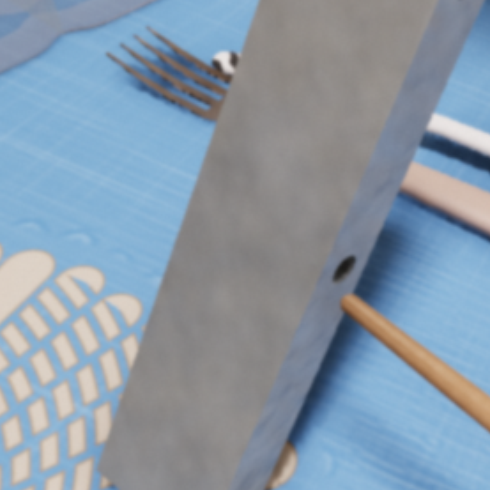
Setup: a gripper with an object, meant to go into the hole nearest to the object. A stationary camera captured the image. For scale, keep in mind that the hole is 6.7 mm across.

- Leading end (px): (344, 299)
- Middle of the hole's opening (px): (344, 269)
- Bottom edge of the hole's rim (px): (333, 284)
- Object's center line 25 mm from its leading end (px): (439, 374)
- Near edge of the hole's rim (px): (338, 265)
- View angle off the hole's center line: 67 degrees
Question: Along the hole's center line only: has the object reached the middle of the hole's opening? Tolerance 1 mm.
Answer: No
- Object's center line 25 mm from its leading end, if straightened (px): (448, 370)
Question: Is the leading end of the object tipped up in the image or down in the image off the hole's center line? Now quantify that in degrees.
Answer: Up, 3 degrees
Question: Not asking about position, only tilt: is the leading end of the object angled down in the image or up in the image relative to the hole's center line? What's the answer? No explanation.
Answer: Up
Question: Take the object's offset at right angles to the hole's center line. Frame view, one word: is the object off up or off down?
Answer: down
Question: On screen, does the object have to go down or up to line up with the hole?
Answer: Up
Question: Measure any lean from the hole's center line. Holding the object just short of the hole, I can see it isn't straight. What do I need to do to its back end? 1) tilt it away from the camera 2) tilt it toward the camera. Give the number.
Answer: 1
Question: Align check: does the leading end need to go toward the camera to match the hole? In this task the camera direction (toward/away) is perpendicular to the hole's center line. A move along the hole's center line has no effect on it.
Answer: No
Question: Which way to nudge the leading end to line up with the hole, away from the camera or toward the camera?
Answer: Away
